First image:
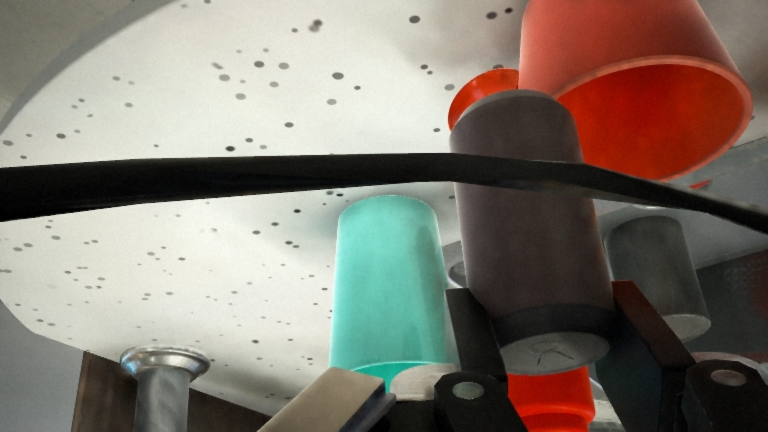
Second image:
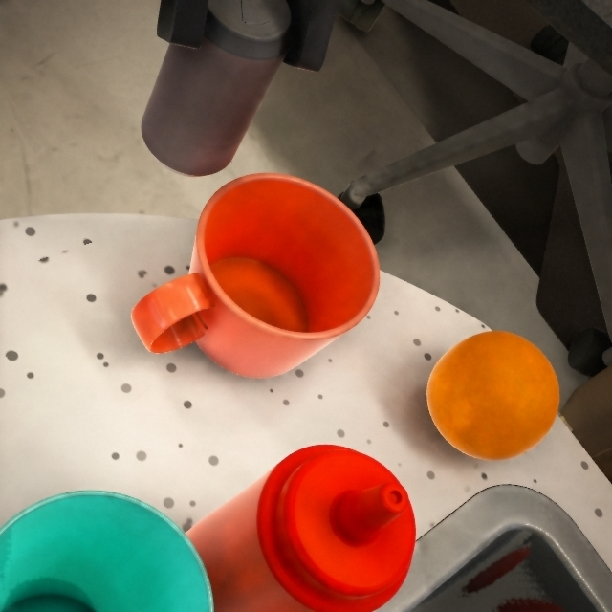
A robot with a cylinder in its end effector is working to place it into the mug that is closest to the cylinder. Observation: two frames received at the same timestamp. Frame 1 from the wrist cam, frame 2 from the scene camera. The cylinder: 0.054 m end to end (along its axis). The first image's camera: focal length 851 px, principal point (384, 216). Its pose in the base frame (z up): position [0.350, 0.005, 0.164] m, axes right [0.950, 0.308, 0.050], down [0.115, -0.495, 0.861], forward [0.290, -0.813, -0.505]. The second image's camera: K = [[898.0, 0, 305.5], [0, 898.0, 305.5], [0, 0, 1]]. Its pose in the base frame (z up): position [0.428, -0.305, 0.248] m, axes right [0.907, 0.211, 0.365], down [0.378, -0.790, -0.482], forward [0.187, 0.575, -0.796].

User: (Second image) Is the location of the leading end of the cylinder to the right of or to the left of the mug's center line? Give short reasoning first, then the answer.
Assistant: Leading end at (185, 144), mug at (291, 253)
Gap along the axis ≈ 12.2 mm
Pushed straight in, it lands at (174, 170)
Its miss has a component of 142.1 px left
Scale that way ≈ 3.39 px/mm
Offset = 142.1 / 3.39 = 41.9 mm
Answer: left

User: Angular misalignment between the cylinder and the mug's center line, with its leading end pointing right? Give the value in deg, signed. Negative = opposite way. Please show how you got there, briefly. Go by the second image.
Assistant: Leading end at (185, 144)
50 mm back along its center line: (241, 16)
If it were straight, that would be at (238, 14)
The difference has a component of 3.3 px right
At about 4.22 px/mm, that's 3.3 / 4.22 = 0.8 mm
Its rear end leans asin(0.8 / 50) = 1° that way, so its leading end points left
Answer: -1

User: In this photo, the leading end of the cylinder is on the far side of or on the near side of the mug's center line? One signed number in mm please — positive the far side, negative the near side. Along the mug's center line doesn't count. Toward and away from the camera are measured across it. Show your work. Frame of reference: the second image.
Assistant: The second image: leading end at (185, 144), mug at (291, 253)
The first image: leading end at (509, 121), mug at (631, 133)
Let g be the gap along the axis, d the offset away from the second image's camera, and s the offset to the right in the second image
s ≈ -41.9 mm
In the second image it looks 8.9 mm out along the axis: 0.64 g + 0.77 d + 0.1 s = 8.9
In the first image it looks -8.9 mm out along the axis: 0.84 g - 0.38 d + 0.39 s = -8.9
Solving: g = 12.0 mm, d = 7.0 mm
Answer: 7.0
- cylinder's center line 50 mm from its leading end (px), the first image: (546, 334)
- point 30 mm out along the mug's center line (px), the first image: (656, 237)
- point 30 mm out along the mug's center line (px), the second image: (330, 194)
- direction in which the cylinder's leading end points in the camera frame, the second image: [-0.38, 0.48, 0.79]
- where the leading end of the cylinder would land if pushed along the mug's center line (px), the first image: (502, 78)
